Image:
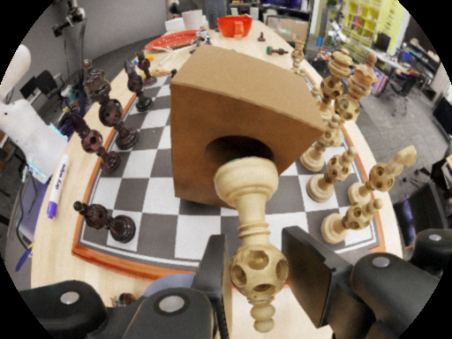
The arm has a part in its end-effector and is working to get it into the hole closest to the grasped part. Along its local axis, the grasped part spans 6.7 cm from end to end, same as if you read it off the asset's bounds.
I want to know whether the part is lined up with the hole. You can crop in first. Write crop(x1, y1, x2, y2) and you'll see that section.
crop(70, 59, 350, 339)
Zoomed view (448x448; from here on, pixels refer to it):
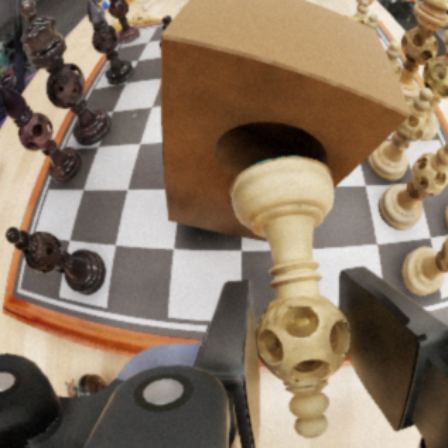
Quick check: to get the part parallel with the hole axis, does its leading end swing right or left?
Right
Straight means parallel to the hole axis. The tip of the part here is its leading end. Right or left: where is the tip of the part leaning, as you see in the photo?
left
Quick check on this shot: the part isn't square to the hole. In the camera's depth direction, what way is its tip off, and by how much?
Away from the camera, 2°
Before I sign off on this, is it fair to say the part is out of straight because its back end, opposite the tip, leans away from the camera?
No
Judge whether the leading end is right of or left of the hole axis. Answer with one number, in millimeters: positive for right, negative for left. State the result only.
3.7
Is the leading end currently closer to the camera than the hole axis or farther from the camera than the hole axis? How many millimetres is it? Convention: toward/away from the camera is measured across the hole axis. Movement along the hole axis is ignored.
Farther, 2.0 mm
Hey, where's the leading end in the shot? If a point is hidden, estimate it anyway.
(281, 185)
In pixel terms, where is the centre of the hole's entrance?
(270, 161)
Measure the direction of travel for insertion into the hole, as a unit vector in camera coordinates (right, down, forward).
[0.12, -0.85, 0.51]
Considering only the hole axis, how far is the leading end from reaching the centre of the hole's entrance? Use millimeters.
6.6 mm
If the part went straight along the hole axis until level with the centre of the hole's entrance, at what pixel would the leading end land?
(282, 165)
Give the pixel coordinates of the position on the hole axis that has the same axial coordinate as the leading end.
(268, 180)
